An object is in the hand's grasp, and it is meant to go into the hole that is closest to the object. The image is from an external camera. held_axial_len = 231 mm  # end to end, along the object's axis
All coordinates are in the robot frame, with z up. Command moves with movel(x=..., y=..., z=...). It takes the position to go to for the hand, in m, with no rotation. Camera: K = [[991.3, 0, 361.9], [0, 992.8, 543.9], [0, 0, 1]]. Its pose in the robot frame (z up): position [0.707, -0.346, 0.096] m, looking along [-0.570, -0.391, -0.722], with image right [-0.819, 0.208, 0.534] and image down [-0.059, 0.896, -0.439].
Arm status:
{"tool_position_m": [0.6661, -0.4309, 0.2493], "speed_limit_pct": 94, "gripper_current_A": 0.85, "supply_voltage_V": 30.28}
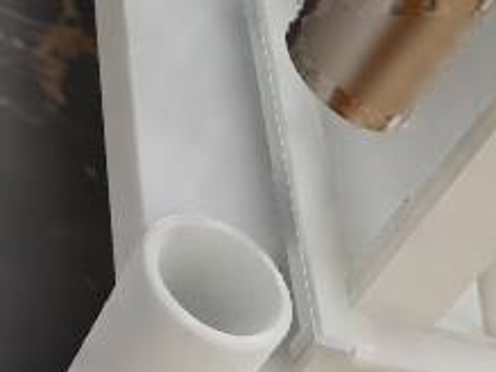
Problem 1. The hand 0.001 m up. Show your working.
Now at [0.6661, -0.4309, 0.2493]
Move by [0.0000, 0.0000, 0.0010]
x: 0.6661 + 0.0000 = 0.6661
y: -0.4309 + 0.0000 = -0.4309
z: 0.2493 + 0.0010 = 0.2503
Answer: movel(x=0.6661, y=-0.4309, z=0.2503)
